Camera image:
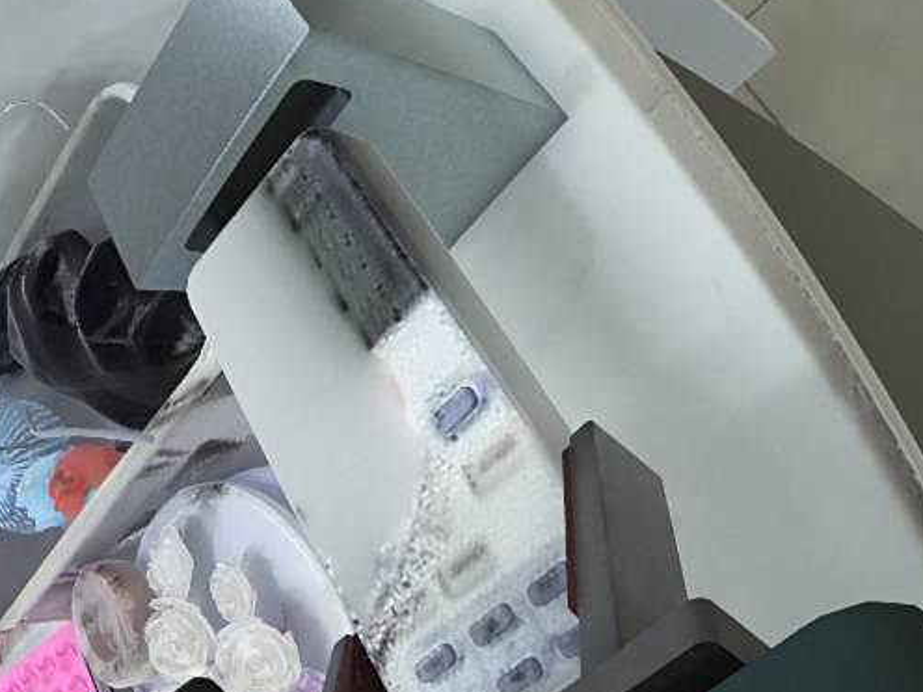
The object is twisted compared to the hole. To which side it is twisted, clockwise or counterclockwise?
Clockwise

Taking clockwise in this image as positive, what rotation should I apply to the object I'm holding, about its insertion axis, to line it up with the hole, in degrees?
-5°

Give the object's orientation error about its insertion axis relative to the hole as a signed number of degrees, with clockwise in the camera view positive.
5°

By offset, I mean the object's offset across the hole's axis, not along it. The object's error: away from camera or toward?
Toward the camera.

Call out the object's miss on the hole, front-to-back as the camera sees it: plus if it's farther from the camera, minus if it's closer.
-8.9 mm

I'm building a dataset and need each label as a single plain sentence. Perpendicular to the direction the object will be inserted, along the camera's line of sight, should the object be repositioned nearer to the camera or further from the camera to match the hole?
It should be repositioned further from the camera.

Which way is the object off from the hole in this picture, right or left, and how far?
Left, 3.8 mm
